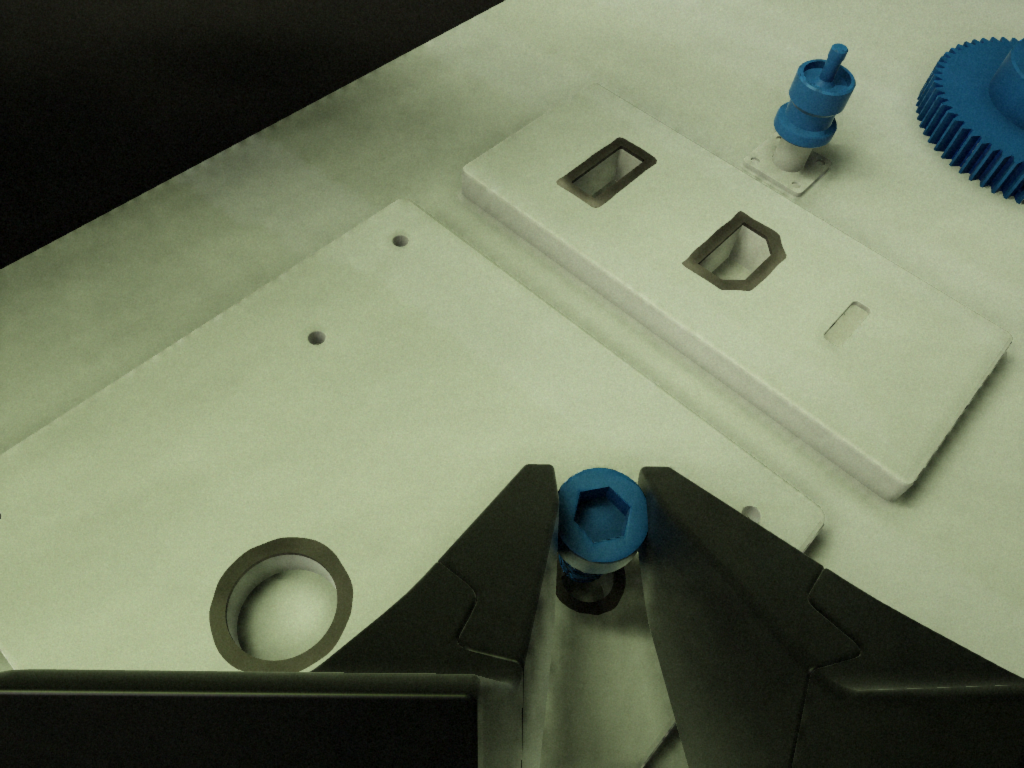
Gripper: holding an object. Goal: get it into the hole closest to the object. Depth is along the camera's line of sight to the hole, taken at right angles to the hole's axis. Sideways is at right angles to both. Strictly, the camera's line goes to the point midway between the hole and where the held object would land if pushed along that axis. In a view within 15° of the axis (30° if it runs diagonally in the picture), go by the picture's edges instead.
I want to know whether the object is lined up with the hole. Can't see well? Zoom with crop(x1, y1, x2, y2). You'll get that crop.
crop(520, 430, 710, 620)
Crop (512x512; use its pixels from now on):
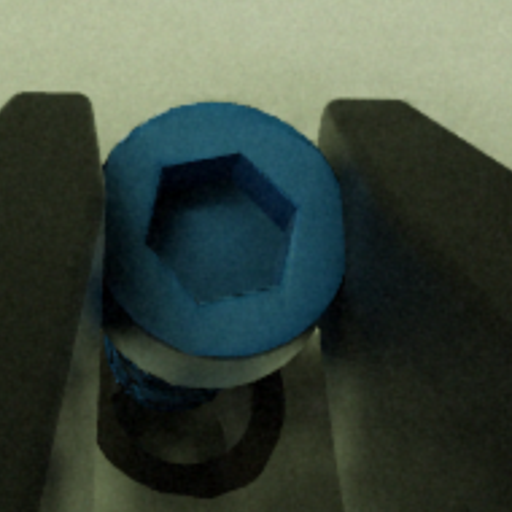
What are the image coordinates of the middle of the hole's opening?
(182, 393)
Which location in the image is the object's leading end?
(170, 342)
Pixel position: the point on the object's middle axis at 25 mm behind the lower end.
(213, 241)
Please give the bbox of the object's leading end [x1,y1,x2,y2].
[103, 275, 237, 411]
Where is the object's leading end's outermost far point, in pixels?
(196, 281)
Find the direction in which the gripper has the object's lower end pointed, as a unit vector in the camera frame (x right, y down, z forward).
[0.00, 0.41, 0.91]
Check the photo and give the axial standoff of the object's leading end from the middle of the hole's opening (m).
0.002 m
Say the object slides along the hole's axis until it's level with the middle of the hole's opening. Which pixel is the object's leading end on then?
(165, 354)
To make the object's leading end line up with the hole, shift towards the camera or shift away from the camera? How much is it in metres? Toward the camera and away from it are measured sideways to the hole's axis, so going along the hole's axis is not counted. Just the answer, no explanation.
Towards, 0.002 m
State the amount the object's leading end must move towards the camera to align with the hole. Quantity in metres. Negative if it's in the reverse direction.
0.002
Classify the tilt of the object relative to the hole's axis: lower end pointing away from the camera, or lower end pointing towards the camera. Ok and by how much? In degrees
Away, 10 deg
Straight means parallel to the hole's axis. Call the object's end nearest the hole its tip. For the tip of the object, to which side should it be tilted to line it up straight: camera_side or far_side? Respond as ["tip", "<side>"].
["tip", "camera_side"]
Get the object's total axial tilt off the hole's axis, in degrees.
10 deg
